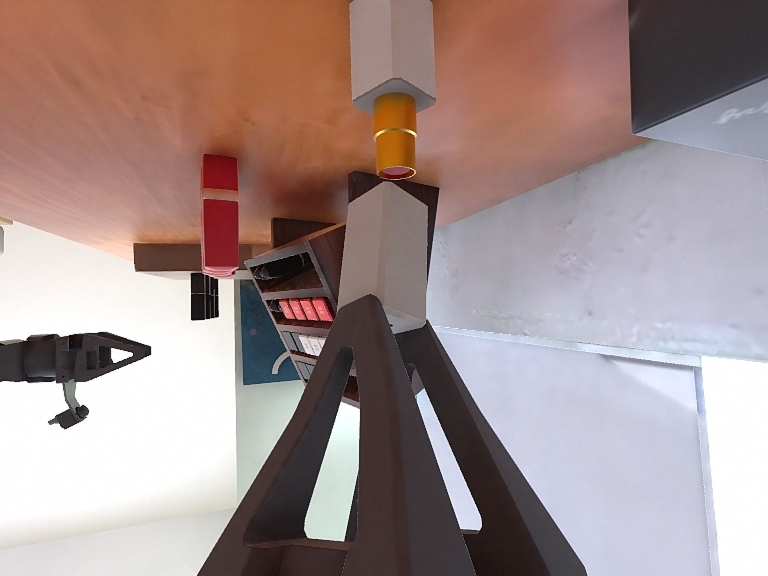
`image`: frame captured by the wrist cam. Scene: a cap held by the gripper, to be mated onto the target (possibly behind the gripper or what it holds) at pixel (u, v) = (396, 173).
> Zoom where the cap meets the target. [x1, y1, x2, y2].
[220, 160, 450, 390]
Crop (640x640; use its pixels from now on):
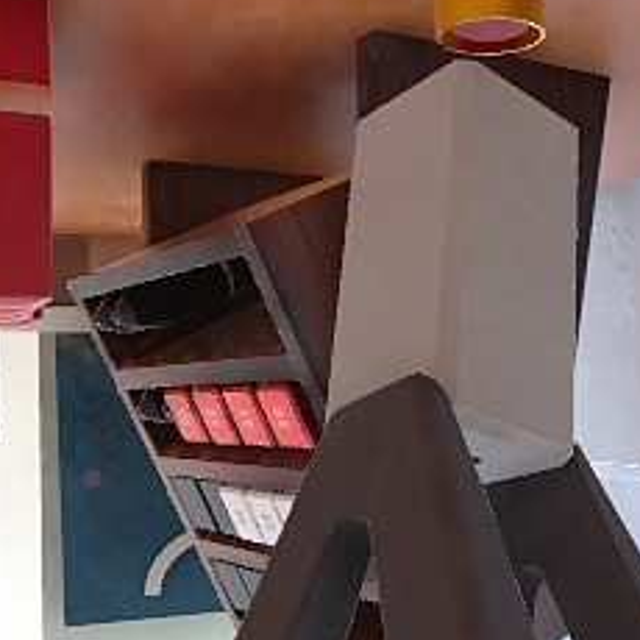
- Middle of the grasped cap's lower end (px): [467, 130]
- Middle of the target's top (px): [490, 37]
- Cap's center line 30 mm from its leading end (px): [454, 345]
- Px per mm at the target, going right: 8.4
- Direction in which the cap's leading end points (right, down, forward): [0.06, -0.92, 0.39]
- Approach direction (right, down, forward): [-0.03, -1.00, 0.04]

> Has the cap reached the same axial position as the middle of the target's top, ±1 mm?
No
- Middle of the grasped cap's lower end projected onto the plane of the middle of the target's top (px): [465, 61]
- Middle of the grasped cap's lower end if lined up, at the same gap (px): [492, 111]

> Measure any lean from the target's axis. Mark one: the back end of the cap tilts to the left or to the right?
left

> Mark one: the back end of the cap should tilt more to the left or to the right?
right

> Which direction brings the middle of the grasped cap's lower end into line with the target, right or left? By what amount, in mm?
Right, 3.2 mm

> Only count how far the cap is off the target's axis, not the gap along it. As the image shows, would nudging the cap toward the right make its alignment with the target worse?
No

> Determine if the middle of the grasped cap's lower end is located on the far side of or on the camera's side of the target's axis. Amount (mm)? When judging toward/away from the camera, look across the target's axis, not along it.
Far side, 8.9 mm

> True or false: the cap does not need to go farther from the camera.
True

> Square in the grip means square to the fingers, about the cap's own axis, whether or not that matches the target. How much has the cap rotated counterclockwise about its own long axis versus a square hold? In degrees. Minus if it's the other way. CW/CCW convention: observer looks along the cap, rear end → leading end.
3

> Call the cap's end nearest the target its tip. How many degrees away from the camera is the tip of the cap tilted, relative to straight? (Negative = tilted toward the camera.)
21°

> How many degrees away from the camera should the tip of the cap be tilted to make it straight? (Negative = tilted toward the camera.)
-21°
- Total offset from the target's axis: 9.4 mm
